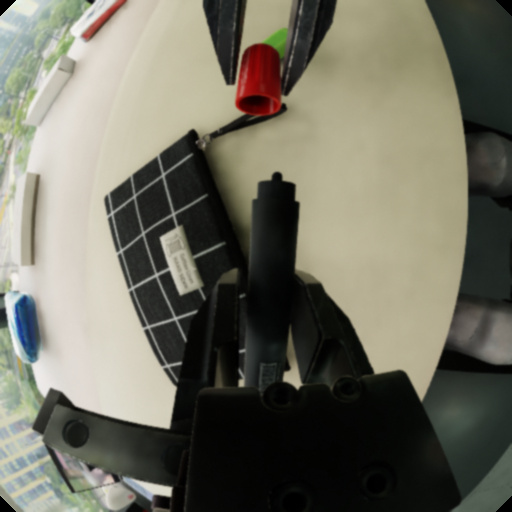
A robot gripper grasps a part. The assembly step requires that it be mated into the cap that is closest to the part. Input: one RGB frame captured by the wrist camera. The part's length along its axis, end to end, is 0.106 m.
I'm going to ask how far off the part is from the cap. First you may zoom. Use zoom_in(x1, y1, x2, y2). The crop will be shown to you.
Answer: zoom_in(130, 30, 430, 330)
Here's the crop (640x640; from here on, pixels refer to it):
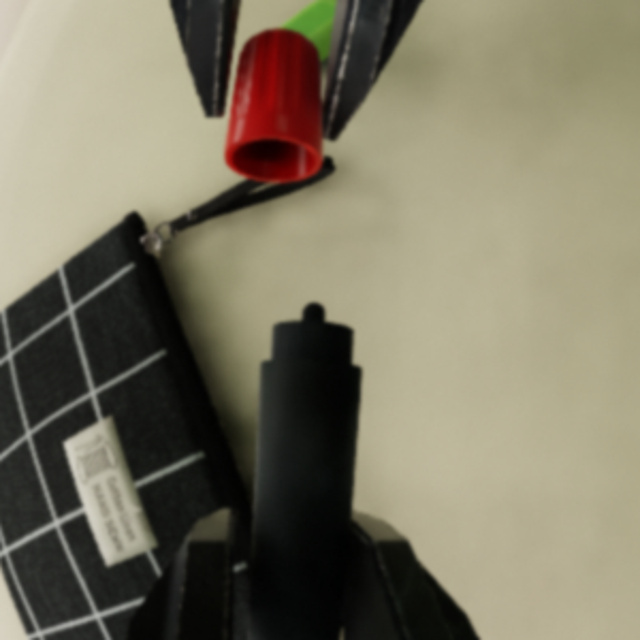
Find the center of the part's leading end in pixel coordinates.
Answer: (314, 302)
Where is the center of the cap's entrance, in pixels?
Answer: (273, 160)
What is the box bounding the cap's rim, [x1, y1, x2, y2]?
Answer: [231, 139, 315, 179]
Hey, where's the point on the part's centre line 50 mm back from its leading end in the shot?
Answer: (299, 564)
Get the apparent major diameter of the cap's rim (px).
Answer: 84 px
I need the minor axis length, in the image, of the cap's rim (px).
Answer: 40 px
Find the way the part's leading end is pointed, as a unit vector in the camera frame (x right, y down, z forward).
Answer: [0.05, -0.99, -0.11]
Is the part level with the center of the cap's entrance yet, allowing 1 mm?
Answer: No
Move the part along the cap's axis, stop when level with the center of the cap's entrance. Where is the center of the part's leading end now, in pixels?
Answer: (319, 167)
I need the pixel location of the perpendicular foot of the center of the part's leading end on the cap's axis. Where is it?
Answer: (264, 297)
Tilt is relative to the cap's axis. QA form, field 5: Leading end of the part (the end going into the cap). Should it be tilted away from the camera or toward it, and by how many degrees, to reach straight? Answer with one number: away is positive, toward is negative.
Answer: 1.7°
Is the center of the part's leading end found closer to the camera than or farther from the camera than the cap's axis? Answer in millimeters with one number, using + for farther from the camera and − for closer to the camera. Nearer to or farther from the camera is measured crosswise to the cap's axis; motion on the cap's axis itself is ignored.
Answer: 1.9
